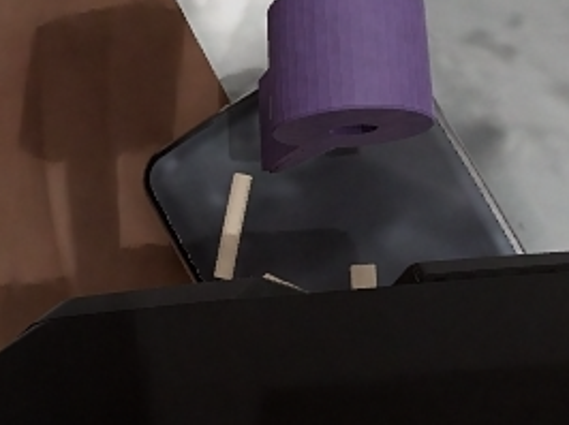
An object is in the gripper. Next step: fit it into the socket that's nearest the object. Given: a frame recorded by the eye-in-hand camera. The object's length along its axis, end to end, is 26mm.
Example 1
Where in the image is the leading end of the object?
(362, 264)
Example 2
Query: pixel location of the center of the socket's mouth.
(353, 130)
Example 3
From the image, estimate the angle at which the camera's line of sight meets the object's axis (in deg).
89.8
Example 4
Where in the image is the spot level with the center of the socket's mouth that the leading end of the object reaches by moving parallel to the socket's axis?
(352, 132)
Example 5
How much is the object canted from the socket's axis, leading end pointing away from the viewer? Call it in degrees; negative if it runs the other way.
-0.2
